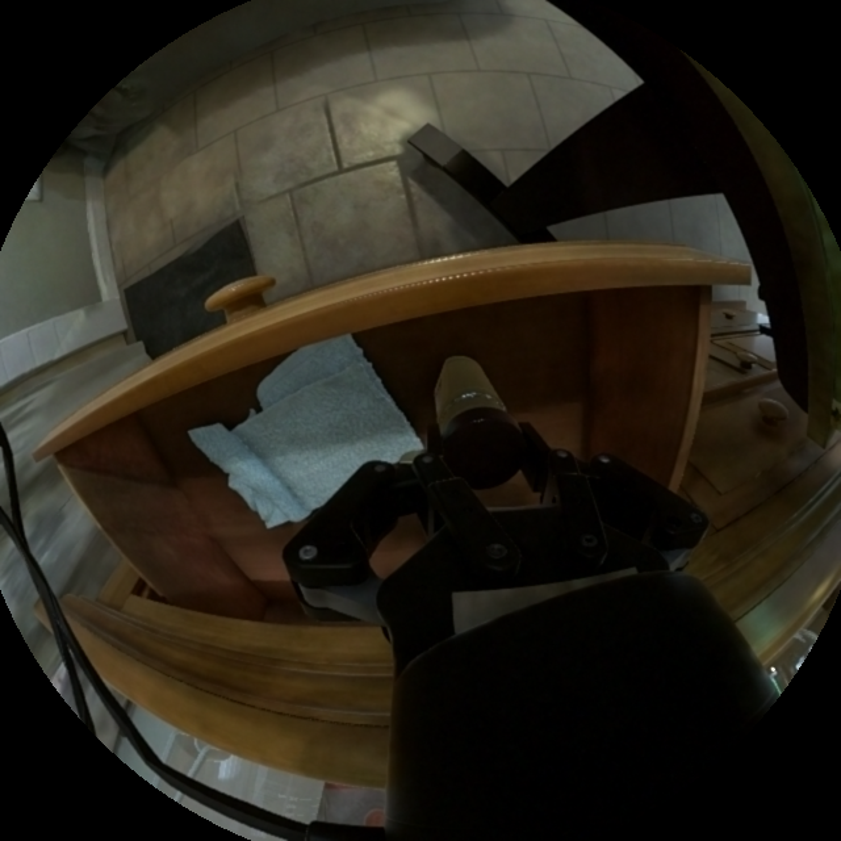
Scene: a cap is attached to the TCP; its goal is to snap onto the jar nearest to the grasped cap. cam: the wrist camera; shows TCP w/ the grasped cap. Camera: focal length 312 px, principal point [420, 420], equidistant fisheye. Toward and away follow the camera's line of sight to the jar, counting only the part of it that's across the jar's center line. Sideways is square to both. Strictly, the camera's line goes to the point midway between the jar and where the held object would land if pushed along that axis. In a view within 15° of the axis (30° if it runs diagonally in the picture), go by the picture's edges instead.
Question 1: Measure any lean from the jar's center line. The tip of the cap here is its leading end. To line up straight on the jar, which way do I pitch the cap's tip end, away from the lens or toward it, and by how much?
Away from the lens, 3.1°
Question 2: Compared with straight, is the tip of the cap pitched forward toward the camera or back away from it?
The tip is pitched forward toward the camera.
